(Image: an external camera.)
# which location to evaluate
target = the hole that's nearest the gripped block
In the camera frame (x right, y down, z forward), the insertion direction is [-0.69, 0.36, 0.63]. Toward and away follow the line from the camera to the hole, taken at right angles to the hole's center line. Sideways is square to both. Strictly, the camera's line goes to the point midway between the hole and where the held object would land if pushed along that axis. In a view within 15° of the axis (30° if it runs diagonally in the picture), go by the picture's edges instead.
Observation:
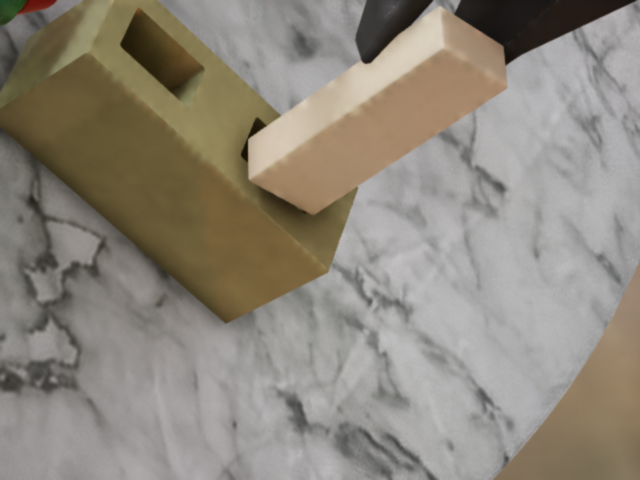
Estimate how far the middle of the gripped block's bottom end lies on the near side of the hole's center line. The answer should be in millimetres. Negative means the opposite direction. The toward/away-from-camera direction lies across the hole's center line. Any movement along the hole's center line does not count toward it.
+6.1
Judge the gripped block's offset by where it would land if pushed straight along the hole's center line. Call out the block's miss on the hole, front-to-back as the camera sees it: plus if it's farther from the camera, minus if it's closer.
-6.1 mm
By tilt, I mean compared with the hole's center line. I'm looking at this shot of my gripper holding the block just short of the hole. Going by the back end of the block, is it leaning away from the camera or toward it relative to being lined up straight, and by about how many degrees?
Away from the camera, 5°
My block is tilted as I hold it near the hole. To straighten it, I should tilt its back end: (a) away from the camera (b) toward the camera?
b
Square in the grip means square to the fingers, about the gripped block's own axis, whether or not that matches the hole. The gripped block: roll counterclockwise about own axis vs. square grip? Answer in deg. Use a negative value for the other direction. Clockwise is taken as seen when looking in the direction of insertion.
+5
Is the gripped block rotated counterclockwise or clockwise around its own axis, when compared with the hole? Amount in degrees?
17° counterclockwise
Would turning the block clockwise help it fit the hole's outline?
Yes.
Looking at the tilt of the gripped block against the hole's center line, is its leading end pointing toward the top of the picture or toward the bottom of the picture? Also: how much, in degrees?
4° down
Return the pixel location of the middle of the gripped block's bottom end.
[279, 177]
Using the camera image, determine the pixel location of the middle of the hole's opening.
[281, 165]
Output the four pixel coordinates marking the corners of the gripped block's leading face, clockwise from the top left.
[246, 138], [311, 174], [313, 216], [247, 181]
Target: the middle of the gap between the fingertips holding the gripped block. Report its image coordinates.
[392, 73]
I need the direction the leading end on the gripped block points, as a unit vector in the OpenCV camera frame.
[-0.69, 0.44, 0.57]
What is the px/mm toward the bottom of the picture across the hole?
3.5
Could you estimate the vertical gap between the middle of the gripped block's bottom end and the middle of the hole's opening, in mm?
2.5
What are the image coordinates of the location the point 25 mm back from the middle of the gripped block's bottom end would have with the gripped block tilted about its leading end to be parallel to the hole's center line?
[341, 143]
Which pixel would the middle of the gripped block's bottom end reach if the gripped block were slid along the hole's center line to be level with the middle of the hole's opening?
[273, 181]
